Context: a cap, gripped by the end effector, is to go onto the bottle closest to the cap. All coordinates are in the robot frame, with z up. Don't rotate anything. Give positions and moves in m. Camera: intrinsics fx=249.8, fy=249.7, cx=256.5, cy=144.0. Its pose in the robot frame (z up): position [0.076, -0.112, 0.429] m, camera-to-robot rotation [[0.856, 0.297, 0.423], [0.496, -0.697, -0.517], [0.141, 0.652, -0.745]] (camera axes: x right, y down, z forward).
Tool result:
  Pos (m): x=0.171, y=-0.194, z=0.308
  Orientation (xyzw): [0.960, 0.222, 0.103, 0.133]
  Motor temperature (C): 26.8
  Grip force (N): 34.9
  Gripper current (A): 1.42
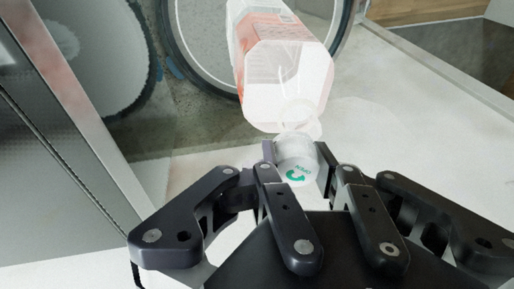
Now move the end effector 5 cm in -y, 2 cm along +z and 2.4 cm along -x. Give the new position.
x=0.147, y=-0.244, z=0.328
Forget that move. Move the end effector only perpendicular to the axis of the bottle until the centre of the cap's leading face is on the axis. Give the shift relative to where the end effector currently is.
x=0.010, y=0.009, z=0.000
